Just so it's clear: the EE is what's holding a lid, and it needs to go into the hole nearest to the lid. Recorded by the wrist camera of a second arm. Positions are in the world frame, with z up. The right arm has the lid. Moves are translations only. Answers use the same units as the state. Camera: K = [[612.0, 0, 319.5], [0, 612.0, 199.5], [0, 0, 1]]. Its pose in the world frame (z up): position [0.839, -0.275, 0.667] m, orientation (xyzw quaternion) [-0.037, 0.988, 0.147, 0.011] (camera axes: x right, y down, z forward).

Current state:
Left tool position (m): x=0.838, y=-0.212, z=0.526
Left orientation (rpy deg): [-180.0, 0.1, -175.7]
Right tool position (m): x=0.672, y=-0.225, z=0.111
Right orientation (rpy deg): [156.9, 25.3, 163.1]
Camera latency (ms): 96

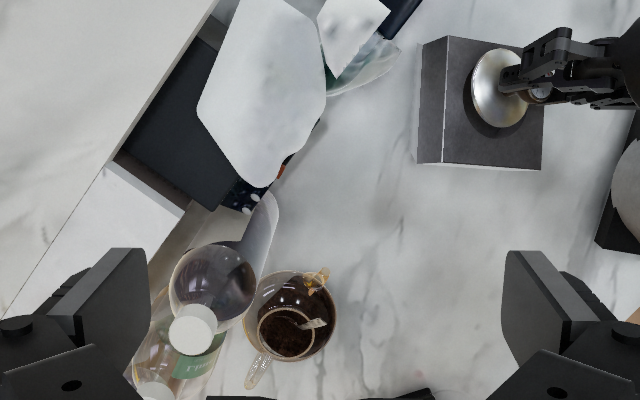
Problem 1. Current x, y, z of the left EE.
x=0.838, y=-0.212, z=0.526

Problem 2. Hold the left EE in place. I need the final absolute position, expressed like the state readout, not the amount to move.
x=0.838, y=-0.212, z=0.526
